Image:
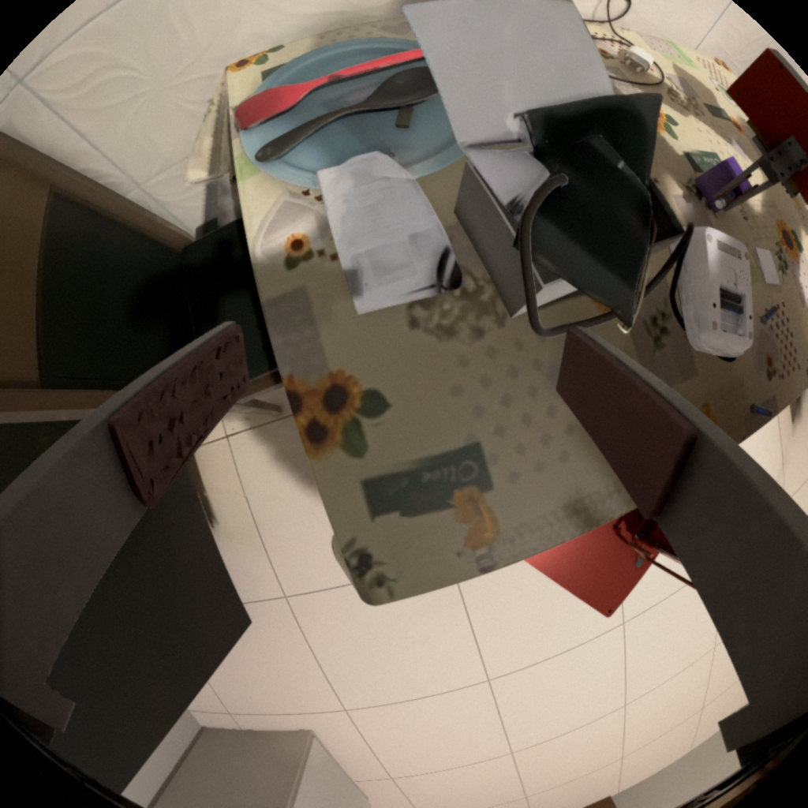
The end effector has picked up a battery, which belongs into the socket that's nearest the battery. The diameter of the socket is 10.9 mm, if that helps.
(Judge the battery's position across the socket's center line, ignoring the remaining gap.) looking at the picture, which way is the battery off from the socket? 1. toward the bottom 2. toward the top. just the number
1
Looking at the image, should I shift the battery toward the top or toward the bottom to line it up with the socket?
Shift it toward the top of the image.
